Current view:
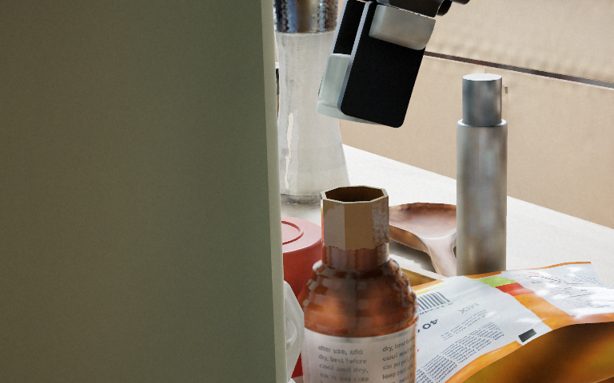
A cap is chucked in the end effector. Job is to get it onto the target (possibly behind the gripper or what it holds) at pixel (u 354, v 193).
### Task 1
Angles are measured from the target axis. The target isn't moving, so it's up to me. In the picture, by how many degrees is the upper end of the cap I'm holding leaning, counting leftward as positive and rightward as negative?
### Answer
-10°

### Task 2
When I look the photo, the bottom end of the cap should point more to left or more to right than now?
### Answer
right

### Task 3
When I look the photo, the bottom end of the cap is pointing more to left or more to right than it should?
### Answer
left

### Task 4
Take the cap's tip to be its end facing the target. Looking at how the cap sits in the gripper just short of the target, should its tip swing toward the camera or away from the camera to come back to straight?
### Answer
Its tip should swing 7° away from the camera.

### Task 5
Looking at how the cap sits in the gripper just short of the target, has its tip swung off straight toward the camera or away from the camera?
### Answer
Its tip has swung 7° toward the camera.

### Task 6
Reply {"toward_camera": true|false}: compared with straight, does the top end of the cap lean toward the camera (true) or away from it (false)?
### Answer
{"toward_camera": false}

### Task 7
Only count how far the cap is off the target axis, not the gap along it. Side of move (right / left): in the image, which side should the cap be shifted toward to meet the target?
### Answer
Left

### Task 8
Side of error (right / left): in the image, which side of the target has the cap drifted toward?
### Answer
Right

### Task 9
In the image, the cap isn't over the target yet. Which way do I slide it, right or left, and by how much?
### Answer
Left, 2.1 mm
